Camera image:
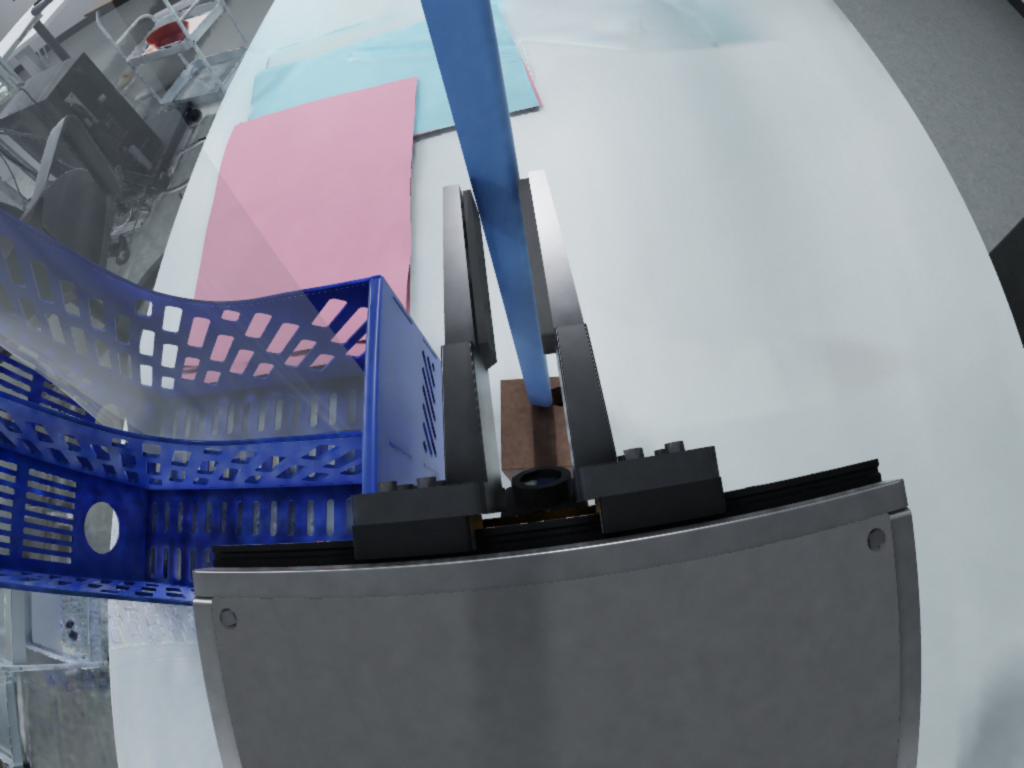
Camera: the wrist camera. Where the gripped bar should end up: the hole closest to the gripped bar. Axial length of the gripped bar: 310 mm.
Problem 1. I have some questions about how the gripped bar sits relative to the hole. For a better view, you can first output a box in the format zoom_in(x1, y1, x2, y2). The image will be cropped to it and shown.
zoom_in(480, 340, 600, 460)
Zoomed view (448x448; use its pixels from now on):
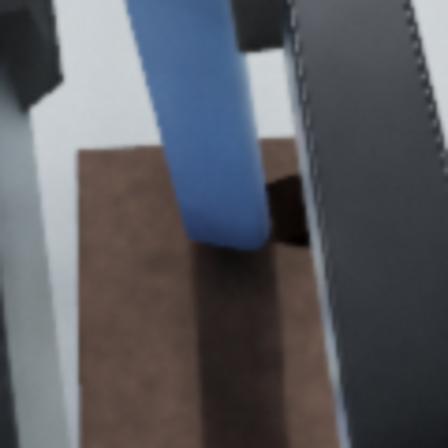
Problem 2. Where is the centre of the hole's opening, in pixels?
(284, 211)
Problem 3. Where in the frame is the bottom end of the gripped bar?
(228, 227)
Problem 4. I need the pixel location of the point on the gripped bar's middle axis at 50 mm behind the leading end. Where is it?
(203, 103)
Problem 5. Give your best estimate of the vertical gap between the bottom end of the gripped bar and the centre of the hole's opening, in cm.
0.26 cm
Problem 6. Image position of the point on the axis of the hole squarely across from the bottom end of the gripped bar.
(283, 205)
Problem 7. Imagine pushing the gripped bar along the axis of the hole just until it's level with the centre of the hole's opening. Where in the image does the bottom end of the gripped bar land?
(229, 232)
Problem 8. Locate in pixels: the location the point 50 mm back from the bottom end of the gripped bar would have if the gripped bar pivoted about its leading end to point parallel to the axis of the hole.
(196, 107)
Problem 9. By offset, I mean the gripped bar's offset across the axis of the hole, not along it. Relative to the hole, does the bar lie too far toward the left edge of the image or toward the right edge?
It lies too far toward the left edge.
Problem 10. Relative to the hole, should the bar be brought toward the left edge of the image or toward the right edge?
It should be brought toward the right edge.
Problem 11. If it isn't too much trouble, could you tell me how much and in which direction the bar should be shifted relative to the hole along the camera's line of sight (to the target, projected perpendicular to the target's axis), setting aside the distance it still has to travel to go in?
1.5 mm away from the camera
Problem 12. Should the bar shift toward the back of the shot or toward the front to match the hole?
Toward the back
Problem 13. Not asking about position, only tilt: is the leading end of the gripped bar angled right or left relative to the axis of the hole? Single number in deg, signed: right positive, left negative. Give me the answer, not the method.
-1
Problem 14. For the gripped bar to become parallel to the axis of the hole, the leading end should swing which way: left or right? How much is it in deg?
Right, 1 deg
